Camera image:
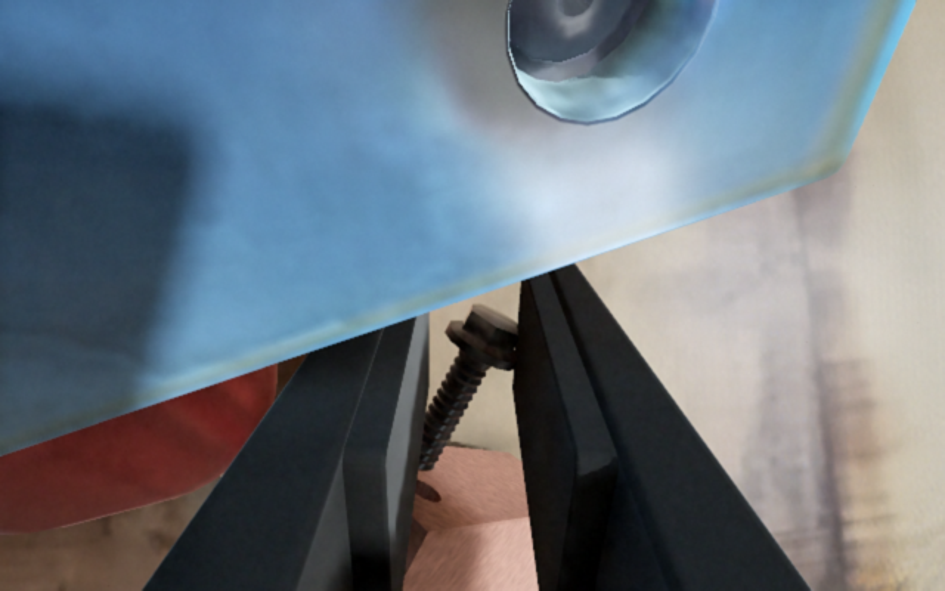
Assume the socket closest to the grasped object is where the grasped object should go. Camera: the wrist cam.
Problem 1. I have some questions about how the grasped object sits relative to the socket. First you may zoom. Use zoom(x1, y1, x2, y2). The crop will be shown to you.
zoom(260, 270, 540, 550)
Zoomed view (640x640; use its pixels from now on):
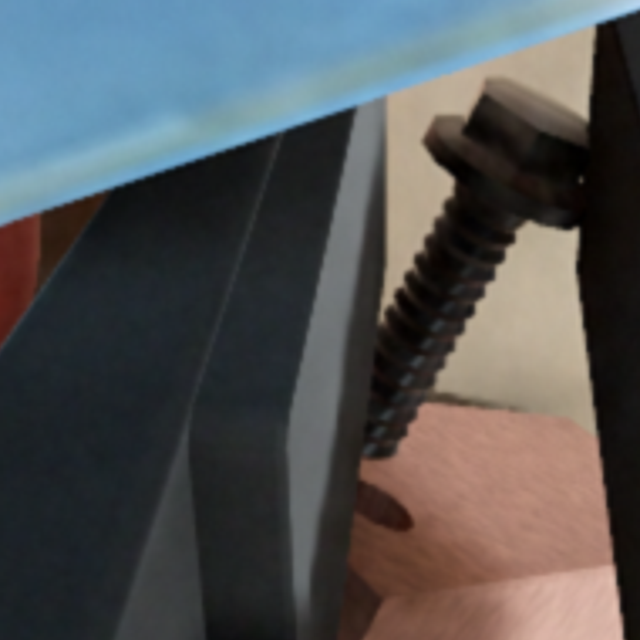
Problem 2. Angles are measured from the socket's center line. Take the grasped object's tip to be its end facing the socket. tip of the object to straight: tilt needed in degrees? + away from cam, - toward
-13°
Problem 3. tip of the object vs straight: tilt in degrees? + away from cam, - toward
+13°
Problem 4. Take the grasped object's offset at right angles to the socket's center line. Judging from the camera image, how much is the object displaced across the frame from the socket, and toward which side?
3.0 mm toward the left
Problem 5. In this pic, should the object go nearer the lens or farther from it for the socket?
Nearer
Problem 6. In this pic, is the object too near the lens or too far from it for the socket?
Too far
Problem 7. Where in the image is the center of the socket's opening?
(373, 502)
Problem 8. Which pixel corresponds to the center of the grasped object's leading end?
(359, 439)
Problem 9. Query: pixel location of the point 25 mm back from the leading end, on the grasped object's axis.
(521, 144)
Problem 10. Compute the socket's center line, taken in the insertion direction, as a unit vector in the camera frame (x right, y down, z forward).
[-0.48, 0.88, -0.03]
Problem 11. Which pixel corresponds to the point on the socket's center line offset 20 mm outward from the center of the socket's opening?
(508, 250)
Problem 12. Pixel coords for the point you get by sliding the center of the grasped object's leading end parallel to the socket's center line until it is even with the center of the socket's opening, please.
(341, 473)
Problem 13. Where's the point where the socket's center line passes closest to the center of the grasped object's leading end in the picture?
(392, 468)
